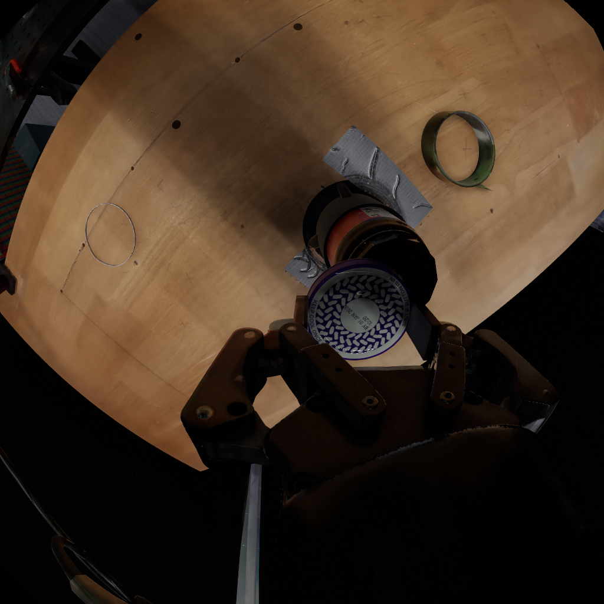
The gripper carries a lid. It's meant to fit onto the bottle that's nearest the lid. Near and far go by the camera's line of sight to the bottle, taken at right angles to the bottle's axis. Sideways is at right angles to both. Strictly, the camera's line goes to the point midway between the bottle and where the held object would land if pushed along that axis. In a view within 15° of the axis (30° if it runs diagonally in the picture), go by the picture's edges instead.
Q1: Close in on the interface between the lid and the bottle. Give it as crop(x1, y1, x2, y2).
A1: crop(200, 130, 490, 420)
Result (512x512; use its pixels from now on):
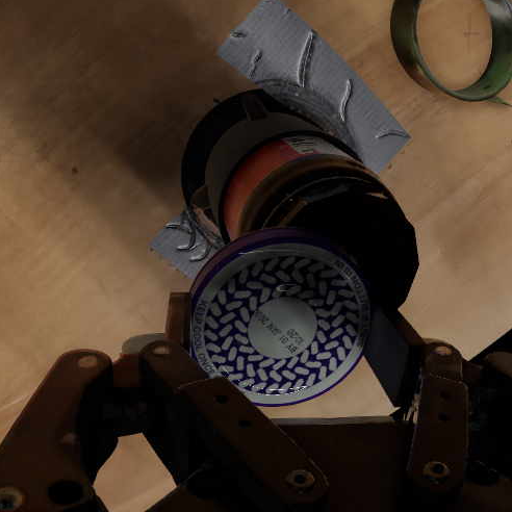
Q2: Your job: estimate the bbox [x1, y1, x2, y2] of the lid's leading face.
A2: [184, 226, 367, 394]
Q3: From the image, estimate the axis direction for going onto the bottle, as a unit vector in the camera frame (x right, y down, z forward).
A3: [-0.03, -0.49, 0.87]
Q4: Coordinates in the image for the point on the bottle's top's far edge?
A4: [373, 330]
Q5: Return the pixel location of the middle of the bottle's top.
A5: [345, 271]
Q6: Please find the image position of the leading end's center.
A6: [278, 317]
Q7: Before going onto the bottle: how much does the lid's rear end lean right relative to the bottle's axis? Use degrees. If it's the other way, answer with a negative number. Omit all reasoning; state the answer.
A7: -0.1
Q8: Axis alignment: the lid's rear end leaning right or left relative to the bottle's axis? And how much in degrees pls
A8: left, 0.1 degrees
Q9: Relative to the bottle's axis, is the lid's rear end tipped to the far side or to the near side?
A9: near side
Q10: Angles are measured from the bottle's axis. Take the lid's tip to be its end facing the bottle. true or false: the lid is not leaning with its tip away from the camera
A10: false
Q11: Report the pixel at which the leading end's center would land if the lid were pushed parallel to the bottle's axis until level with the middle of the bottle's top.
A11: [276, 310]
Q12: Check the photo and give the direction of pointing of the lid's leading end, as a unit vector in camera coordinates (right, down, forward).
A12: [0.02, -0.43, 0.90]
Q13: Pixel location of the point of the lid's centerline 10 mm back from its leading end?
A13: [283, 331]
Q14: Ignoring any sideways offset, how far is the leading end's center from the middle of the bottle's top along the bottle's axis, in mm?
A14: 5.1 mm
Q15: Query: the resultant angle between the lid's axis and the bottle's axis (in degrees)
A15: 4.4 degrees
